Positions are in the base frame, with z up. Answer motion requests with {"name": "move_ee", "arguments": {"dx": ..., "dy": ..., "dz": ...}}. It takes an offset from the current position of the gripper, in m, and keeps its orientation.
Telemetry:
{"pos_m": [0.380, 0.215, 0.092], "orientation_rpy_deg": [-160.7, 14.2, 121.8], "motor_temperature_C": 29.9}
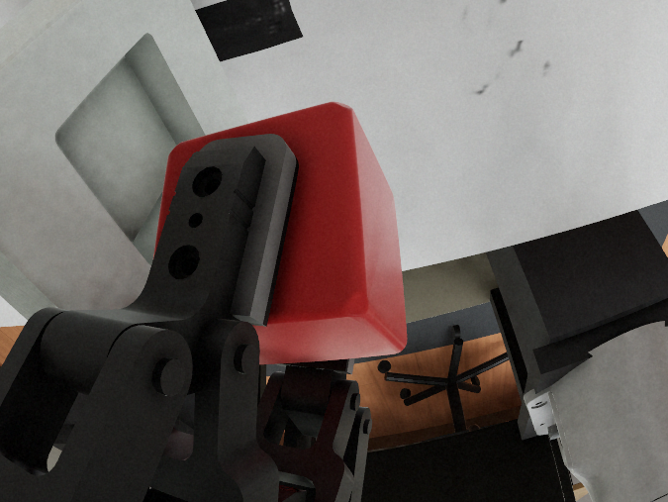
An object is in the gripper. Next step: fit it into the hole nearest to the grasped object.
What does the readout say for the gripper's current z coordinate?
0.092
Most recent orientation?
[-160.7, 14.2, 121.8]
